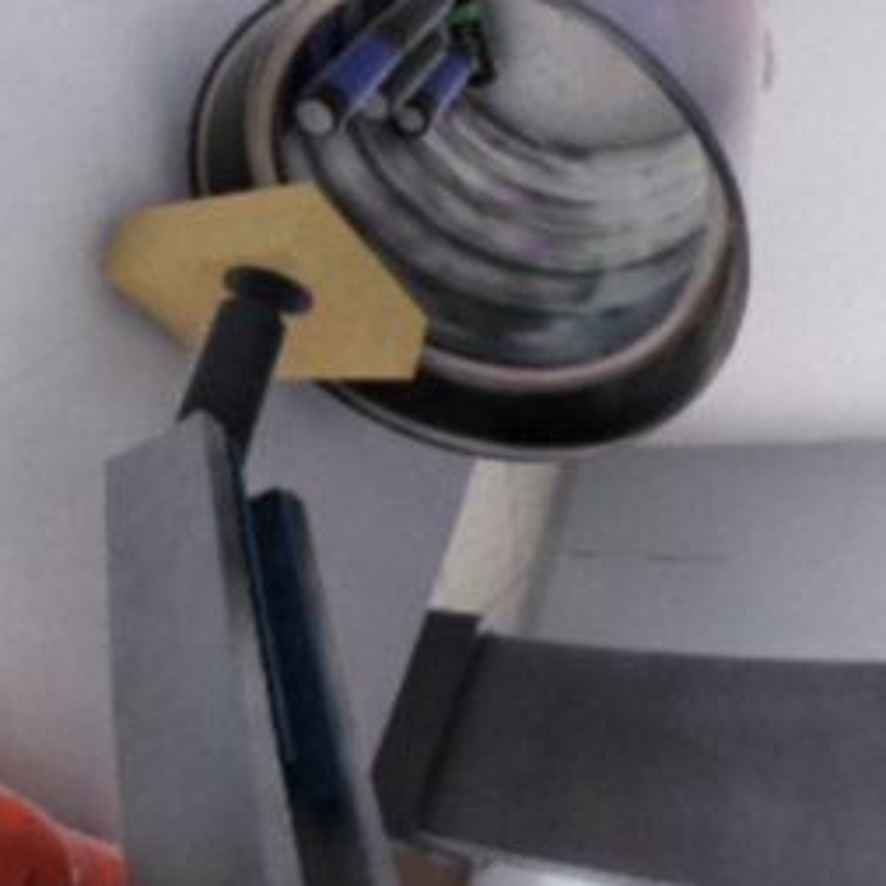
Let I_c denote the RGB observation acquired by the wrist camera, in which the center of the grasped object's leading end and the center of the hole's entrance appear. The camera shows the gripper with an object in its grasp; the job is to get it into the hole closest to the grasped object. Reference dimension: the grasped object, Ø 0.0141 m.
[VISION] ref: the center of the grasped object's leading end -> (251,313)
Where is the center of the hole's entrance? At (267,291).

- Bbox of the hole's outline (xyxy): [230, 270, 305, 311]
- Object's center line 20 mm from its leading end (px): (220,404)
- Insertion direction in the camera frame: [0.26, -0.84, 0.47]
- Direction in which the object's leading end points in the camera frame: [0.23, -0.77, 0.59]
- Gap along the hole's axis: 9.1 mm
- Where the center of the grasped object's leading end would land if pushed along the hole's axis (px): (266,272)
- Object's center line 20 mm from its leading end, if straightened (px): (218,410)
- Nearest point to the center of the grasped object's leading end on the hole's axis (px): (254,331)
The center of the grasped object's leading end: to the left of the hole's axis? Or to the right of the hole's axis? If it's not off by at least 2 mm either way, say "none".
none
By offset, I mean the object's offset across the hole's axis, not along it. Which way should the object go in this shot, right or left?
It should go right.
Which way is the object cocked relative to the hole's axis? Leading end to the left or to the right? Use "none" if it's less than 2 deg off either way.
none
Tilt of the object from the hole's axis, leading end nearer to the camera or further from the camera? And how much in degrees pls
Further, 8 deg
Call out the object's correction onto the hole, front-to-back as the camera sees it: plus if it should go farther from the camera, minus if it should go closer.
+7.6 mm
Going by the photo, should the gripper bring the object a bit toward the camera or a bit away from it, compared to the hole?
A bit away from the camera, 7.6 mm.
